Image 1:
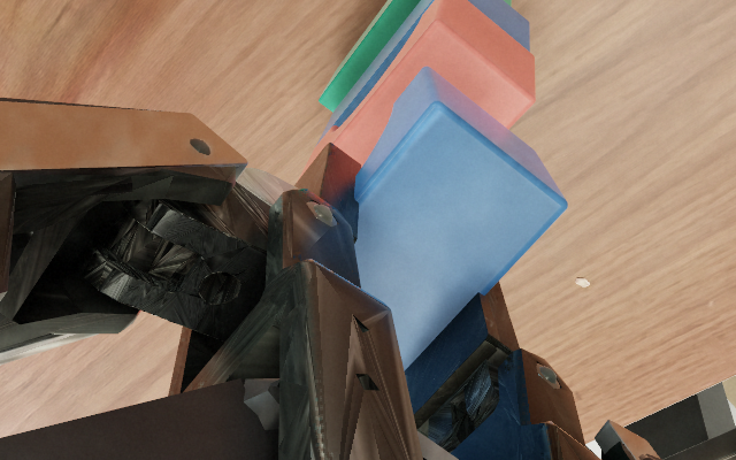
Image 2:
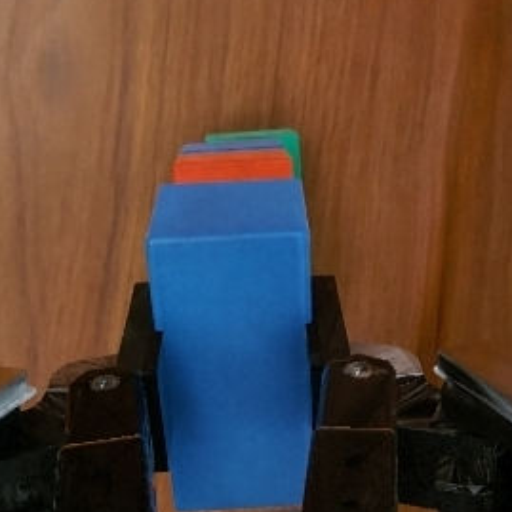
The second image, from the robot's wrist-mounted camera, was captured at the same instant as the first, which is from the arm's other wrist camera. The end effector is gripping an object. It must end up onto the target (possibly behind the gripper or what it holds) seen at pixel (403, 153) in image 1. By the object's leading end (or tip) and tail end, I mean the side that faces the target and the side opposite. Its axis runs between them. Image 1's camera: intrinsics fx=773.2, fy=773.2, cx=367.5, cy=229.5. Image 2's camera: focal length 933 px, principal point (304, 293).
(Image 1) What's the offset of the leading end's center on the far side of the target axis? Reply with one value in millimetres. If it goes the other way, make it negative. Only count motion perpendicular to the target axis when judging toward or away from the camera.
0.4
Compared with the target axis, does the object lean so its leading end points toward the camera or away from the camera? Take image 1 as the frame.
away
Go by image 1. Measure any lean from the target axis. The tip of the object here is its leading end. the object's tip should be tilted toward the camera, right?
yes
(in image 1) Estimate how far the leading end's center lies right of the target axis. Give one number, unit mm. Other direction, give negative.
0.5
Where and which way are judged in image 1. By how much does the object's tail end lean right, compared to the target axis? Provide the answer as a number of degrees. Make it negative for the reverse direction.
6.5
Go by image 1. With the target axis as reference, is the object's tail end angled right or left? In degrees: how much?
right, 6.5 degrees
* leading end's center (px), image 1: (386, 221)
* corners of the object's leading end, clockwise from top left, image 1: (425, 62), (537, 151), (353, 356), (246, 285)
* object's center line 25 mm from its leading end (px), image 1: (387, 275)
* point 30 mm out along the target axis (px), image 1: (384, 218)
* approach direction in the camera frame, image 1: [0.17, -0.53, 0.83]
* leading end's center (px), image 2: (238, 311)
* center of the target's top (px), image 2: (240, 282)
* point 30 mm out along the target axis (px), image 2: (241, 312)
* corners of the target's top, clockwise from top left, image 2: (170, 163), (293, 156), (305, 394), (189, 402)
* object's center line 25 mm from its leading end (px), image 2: (238, 371)
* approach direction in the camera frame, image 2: [-0.08, -0.23, 0.97]
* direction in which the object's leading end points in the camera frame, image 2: [-0.06, -0.44, 0.90]
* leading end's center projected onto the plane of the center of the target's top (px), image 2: (237, 282)
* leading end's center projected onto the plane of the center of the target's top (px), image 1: (405, 155)
